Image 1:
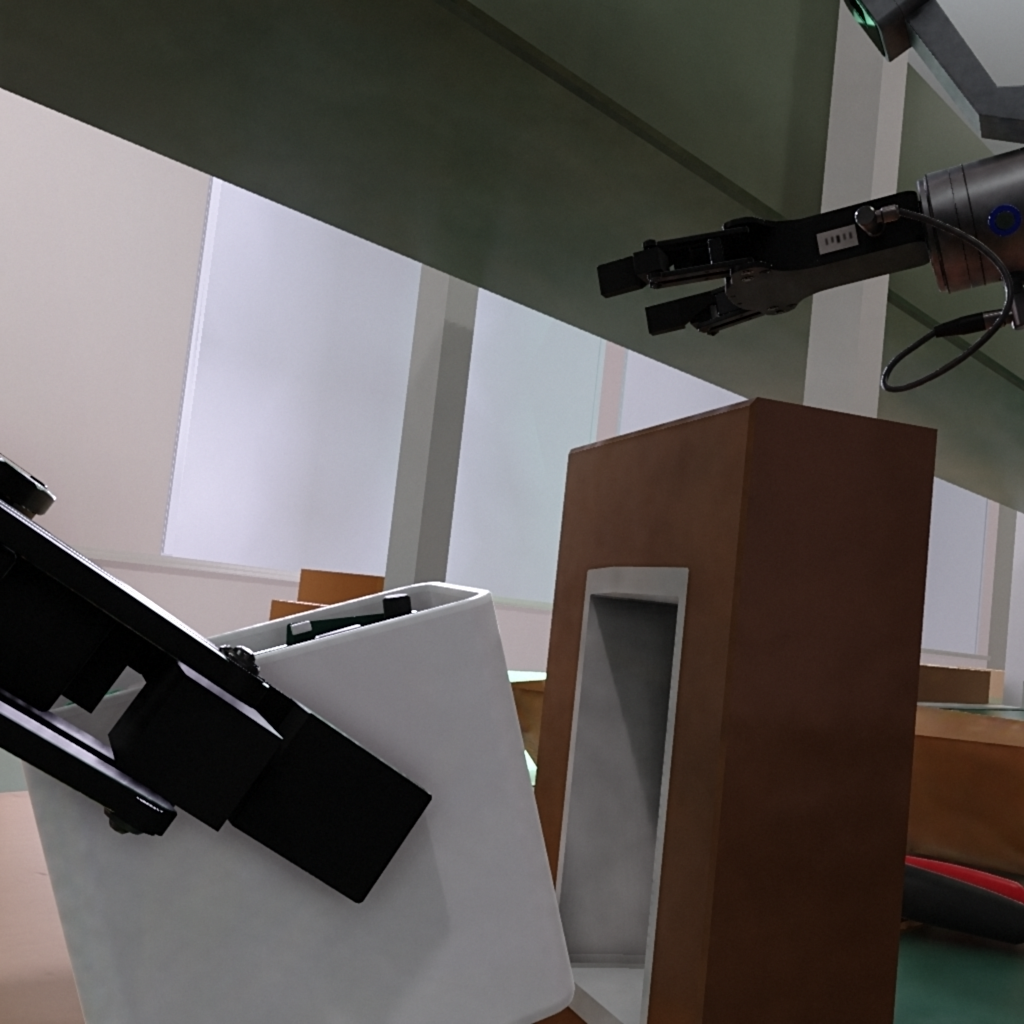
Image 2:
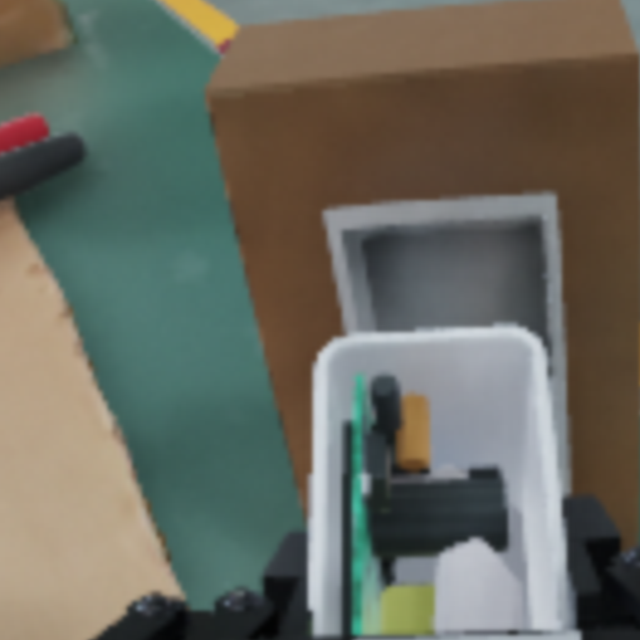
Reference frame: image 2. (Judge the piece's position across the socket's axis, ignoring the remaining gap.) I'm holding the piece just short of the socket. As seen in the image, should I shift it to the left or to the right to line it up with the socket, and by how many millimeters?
To the right, 2.7 mm
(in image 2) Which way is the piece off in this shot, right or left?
It's off to the left.
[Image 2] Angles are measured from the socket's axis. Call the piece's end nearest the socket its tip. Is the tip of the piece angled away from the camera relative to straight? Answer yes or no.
no
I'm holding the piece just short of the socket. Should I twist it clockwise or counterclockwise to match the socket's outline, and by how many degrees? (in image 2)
Counterclockwise, 3 degrees.
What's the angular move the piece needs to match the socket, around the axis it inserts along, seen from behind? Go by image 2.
3 degrees counterclockwise
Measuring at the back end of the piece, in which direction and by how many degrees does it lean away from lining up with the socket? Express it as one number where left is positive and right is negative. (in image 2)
-5°
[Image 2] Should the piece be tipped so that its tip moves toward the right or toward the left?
Its tip should move toward the right.
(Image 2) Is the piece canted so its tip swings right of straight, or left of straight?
Left
